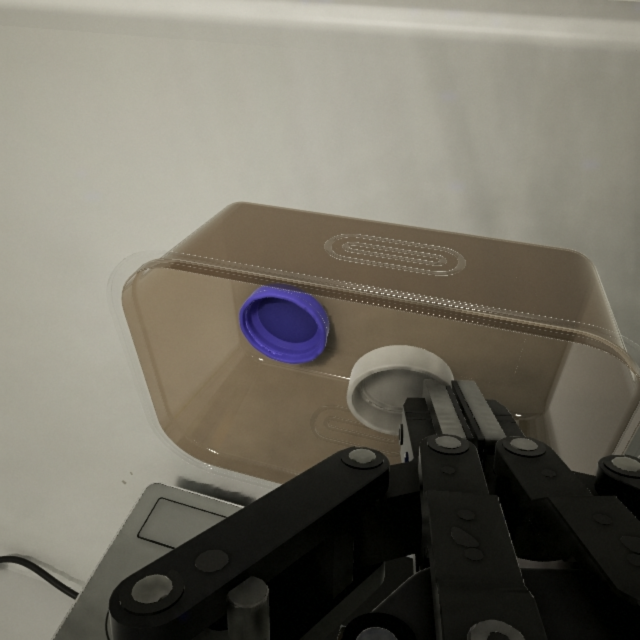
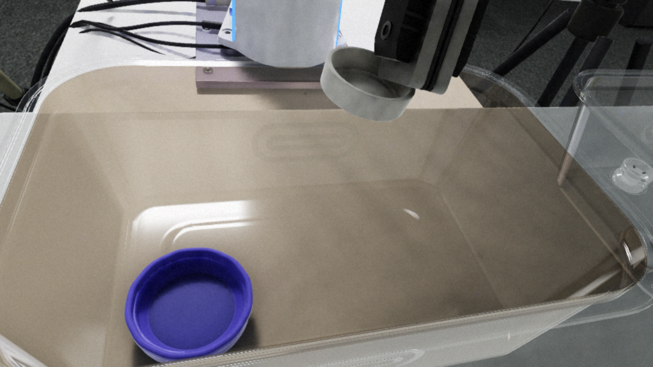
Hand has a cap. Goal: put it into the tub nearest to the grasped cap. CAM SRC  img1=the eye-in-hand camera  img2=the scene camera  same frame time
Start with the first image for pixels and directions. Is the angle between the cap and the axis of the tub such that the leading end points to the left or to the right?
Left
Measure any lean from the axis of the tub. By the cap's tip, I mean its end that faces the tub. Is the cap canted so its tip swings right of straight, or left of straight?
Left
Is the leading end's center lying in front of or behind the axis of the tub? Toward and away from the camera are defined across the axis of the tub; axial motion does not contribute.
In front
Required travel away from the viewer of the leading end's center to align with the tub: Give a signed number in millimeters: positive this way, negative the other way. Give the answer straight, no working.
30
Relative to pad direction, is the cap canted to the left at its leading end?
No
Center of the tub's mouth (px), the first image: [351, 421]
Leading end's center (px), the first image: [401, 380]
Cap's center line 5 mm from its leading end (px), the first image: [400, 393]
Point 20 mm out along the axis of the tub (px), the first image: [334, 469]
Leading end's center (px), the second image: [362, 93]
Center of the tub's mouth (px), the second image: [335, 158]
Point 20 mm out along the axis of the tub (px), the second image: [348, 100]
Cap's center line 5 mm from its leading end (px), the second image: [368, 81]
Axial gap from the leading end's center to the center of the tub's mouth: 3 mm
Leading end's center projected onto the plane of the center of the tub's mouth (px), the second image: [360, 101]
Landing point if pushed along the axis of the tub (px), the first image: [403, 373]
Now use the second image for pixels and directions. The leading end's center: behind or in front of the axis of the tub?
Behind
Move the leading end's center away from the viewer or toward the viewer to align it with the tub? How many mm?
Toward, 32 mm
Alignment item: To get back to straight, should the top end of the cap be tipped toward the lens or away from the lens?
The top end should be tipped 2° toward the lens.
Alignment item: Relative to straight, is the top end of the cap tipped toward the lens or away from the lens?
The top end is tipped 2° away from the lens.
